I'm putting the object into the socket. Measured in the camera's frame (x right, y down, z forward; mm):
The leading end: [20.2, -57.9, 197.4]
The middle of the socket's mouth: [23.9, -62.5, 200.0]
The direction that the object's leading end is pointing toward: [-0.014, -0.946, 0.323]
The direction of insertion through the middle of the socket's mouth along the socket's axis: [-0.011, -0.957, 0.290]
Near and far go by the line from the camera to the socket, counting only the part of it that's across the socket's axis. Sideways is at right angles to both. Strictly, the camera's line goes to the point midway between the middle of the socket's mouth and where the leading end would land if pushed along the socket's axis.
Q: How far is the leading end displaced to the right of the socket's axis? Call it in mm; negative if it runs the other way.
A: -3.6

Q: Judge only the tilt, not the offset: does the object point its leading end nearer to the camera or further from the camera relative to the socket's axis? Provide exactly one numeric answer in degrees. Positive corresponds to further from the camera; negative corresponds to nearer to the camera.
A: 2

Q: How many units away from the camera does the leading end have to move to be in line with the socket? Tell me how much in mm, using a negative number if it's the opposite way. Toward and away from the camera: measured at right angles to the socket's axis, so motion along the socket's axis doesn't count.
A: 1.7

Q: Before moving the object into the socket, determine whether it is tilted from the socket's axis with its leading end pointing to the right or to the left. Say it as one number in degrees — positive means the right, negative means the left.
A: 0
